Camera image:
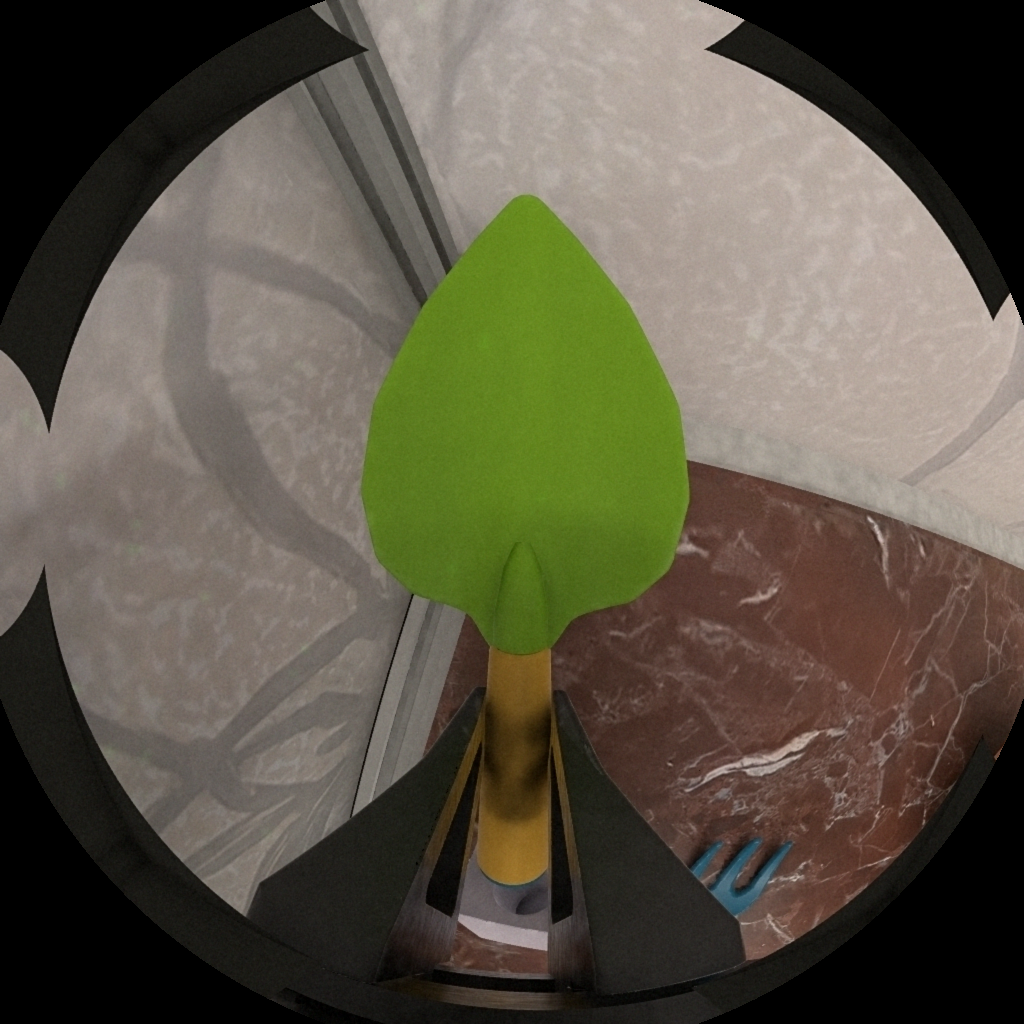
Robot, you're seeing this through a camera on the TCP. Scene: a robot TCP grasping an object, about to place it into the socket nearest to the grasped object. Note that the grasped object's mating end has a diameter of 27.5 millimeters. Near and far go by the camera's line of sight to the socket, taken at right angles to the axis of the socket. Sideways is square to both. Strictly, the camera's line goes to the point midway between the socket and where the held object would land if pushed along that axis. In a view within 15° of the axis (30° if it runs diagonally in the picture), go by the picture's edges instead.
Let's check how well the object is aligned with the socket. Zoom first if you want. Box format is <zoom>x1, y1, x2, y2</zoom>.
<zoom>320, 670, 600, 950</zoom>
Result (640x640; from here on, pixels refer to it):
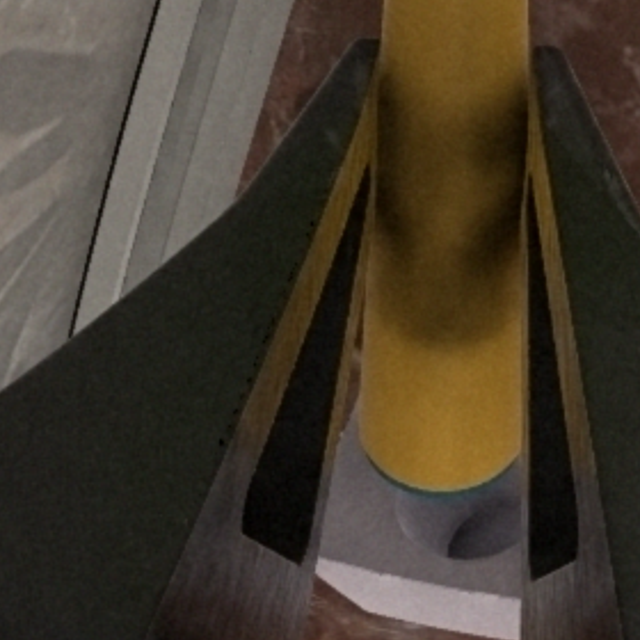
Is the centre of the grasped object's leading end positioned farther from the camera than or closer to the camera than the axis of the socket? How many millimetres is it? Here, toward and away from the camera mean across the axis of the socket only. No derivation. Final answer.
Farther, 3.1 mm
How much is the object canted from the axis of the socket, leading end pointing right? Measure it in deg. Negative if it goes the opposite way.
-14.7
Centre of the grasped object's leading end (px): [441, 439]
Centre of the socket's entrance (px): [471, 496]
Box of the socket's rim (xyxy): [395, 436, 548, 559]
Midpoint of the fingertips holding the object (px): [456, 73]
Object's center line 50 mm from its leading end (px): [447, 273]
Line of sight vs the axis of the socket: 25.6°
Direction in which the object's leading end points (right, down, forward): [-0.01, 0.99, 0.13]
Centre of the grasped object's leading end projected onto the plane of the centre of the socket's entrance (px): [470, 481]
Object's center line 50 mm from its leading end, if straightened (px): [349, 289]
